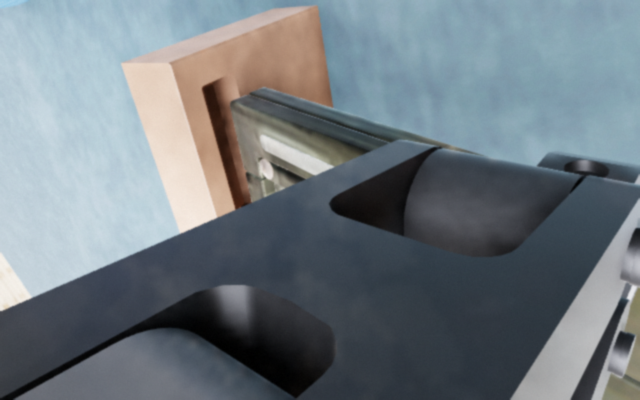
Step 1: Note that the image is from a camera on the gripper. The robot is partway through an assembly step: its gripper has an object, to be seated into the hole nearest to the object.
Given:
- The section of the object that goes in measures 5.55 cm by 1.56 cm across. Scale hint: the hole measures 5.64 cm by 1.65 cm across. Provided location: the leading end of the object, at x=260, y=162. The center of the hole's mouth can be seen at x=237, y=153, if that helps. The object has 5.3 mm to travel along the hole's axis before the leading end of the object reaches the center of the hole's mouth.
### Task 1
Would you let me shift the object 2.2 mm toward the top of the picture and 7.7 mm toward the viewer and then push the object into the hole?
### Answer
No. Swing the object's back end 11.4 degrees toward the top of the picture and 13.1 degrees away from the viewer, pivoting on its leading end. Then make that move, and slide it straight in.
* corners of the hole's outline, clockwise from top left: x=201, y=86, x=233, y=71, x=266, y=207, x=240, y=228
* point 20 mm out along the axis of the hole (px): x=279, y=159
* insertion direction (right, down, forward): [-0.83, -0.15, 0.54]
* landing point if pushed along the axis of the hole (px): x=250, y=161
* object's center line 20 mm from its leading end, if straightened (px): x=303, y=168
